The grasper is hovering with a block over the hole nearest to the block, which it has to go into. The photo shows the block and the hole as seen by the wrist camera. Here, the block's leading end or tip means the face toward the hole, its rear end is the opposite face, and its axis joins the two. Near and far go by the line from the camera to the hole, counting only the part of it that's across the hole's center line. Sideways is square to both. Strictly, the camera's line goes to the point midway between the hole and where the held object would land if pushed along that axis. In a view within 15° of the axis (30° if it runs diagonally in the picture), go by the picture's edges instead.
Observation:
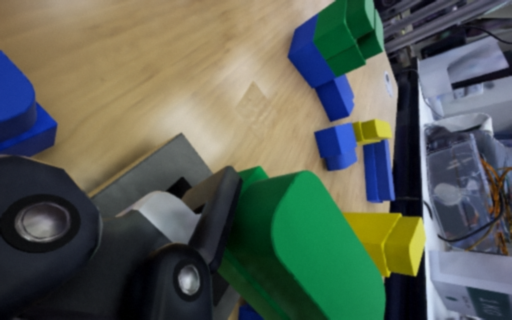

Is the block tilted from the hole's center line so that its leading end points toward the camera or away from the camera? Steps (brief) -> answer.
If it were straight, the block would be seen about 45° from end-on
It's seen about 40° from end-on
Its rear end leans 45 - 40 = 5° toward the camera, so its leading end points away from the camera
Answer: Away
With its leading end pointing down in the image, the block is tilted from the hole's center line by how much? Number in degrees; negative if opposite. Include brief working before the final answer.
Leading end at [254, 252]
30 mm back along its center line: [314, 262]
If it were straight, that would be at [317, 265]
The difference has a component of 2.6 px up in the image
At about 3.38 px/mm, that's 2.6 / 3.38 = 0.8 mm
Its rear end leans asin(0.8 / 30) = 2° that way, so its leading end points down in the image
Answer: 2
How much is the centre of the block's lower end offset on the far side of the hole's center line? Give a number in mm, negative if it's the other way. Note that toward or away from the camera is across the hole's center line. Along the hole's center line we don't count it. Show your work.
Leading end at [254, 252], hole at [199, 242]
Gap along the axis ≈ 36.4 mm
Pushed straight in, it lands at [208, 242]
Its miss has a component of 8.7 px away from the camera
Scale that way ≈ 1.59 px/mm
Offset = 8.7 / 1.59 = 5.5 mm
Answer: 5.5
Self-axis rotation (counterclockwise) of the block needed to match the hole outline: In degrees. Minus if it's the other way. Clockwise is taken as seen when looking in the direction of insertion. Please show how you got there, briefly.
Across its leading end, its midline runs from [233, 287] to [271, 223]
Matched to the hole, that would run from [233, 288] to [271, 223]
So it's rolled about 0°
Answer: 0
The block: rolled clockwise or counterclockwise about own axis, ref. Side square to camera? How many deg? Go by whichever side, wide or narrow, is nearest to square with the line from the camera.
31° clockwise
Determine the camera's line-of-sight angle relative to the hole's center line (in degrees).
31
